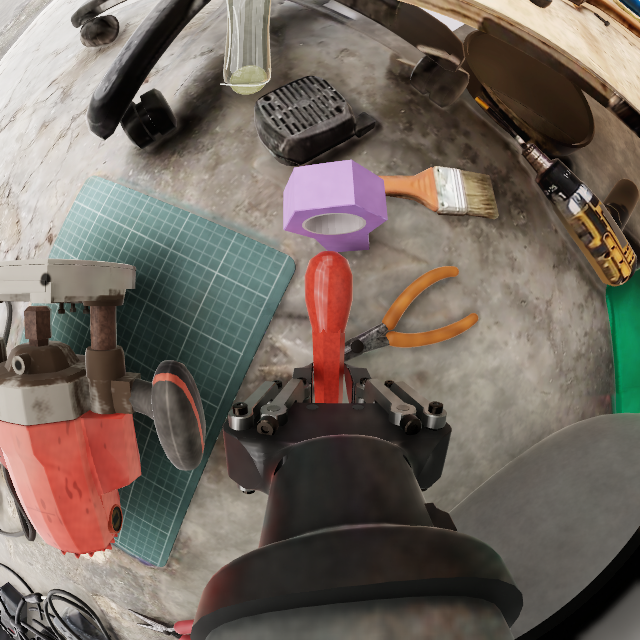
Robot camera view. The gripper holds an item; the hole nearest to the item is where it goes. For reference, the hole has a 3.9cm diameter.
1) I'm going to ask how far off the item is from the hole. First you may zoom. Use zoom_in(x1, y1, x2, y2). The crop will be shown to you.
zoom_in(220, 200, 470, 450)
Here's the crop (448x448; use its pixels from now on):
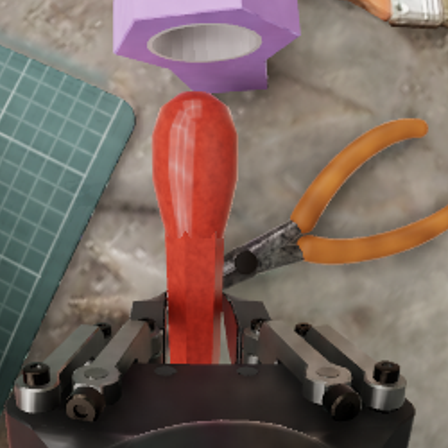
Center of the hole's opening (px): (204, 44)
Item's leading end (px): (194, 95)
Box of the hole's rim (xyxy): [152, 25, 257, 60]
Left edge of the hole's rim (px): (152, 46)
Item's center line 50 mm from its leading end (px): (195, 218)
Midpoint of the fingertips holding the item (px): (194, 297)
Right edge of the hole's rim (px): (257, 43)
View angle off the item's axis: 76 deg
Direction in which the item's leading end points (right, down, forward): [0.00, -1.00, 0.04]
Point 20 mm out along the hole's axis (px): (206, 95)
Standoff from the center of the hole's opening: 14 mm
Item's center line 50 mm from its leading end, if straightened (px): (198, 218)
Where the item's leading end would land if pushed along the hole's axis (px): (193, 63)
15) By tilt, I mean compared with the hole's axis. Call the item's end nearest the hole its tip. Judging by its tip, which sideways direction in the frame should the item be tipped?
Left
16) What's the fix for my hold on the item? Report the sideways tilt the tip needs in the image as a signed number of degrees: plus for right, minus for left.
-2°
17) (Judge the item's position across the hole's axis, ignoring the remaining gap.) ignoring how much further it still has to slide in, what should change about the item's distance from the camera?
make it closer
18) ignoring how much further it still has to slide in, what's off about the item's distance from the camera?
it's too far
